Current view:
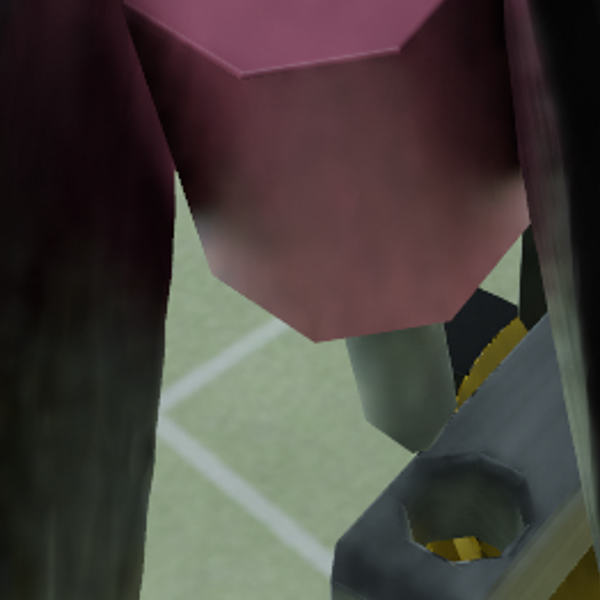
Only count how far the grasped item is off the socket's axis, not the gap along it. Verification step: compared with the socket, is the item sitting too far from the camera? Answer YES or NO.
YES
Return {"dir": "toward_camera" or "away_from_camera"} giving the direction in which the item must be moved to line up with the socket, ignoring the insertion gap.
{"dir": "toward_camera"}
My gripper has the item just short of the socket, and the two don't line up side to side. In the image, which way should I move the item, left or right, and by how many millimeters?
Right, 3 mm
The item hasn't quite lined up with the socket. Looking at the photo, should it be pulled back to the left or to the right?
It should be pulled back to the right.
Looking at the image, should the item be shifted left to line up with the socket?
No
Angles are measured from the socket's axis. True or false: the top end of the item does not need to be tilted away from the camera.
False
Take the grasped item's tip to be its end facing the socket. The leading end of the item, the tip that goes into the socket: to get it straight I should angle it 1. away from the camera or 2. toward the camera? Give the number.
2
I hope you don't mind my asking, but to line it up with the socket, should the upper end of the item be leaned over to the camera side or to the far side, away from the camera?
Far side
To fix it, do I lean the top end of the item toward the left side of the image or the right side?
Right side
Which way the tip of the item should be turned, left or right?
It should be turned to the left.
